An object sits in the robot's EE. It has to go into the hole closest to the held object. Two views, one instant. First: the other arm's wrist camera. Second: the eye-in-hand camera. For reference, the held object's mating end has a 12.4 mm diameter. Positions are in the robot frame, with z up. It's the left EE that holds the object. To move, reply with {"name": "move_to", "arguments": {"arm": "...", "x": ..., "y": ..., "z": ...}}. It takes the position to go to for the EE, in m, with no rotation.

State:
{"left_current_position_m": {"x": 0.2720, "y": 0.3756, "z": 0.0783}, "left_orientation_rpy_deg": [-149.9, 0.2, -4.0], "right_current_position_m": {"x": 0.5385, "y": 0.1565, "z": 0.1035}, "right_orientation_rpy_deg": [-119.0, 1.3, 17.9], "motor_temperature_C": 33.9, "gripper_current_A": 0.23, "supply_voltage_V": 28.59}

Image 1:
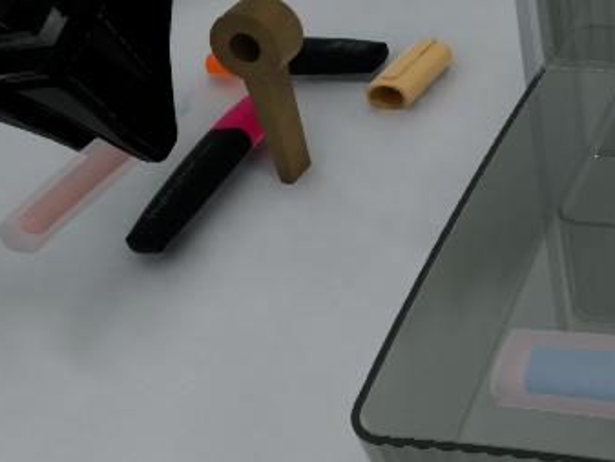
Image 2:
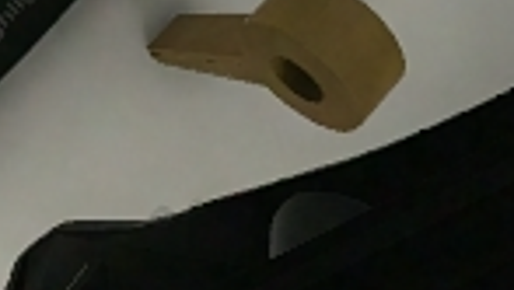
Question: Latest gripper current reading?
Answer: 0.23 A
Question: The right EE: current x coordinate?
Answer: 0.5385 m
